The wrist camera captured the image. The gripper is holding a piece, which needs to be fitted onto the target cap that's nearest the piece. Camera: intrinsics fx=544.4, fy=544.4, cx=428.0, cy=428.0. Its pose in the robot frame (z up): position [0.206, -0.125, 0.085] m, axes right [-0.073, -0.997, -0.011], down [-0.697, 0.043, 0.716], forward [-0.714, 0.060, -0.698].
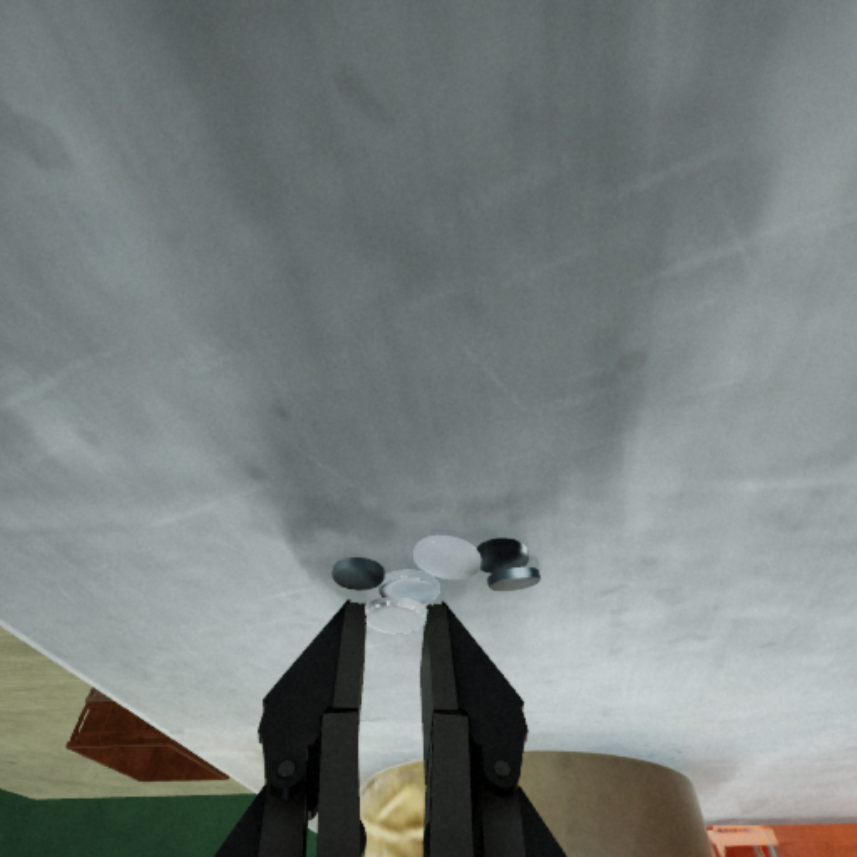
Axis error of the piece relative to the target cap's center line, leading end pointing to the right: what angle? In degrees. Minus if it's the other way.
1

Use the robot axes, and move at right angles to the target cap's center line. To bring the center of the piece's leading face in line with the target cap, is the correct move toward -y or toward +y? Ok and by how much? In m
-y, 0.0034 m

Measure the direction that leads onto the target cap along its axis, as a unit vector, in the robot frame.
[0.00, 0.00, -1.00]

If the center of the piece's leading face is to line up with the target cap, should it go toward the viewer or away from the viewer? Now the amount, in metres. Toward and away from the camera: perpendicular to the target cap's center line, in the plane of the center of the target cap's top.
away, 0.0020 m

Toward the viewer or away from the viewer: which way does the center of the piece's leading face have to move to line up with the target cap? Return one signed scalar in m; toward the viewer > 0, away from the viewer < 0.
-0.0020

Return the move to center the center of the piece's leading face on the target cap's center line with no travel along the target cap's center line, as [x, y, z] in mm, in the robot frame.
[-2.4, -3.4, 0.0]

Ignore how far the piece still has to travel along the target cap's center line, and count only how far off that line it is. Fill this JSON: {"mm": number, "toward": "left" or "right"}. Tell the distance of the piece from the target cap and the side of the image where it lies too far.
{"mm": 3.7, "toward": "left"}

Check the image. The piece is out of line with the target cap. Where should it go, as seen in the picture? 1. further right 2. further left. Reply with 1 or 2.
1

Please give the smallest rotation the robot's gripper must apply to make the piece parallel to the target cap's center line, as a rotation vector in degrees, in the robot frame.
[1, 0, 0]

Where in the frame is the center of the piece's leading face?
[396, 612]

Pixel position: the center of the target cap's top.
[409, 593]

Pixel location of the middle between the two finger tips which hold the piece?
[393, 641]

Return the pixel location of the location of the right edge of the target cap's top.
[440, 594]

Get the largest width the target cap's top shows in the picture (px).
62 px

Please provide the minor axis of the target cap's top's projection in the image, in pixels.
30 px

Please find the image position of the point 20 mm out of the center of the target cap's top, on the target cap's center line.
[406, 658]

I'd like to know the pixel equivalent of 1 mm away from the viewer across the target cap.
1.5

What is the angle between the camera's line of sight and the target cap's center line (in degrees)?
63°

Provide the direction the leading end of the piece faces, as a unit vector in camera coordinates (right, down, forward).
[0.03, -0.71, 0.70]

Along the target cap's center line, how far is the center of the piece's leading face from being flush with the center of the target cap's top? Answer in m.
0.0073 m

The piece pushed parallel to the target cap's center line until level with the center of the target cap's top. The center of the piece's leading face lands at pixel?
[397, 589]
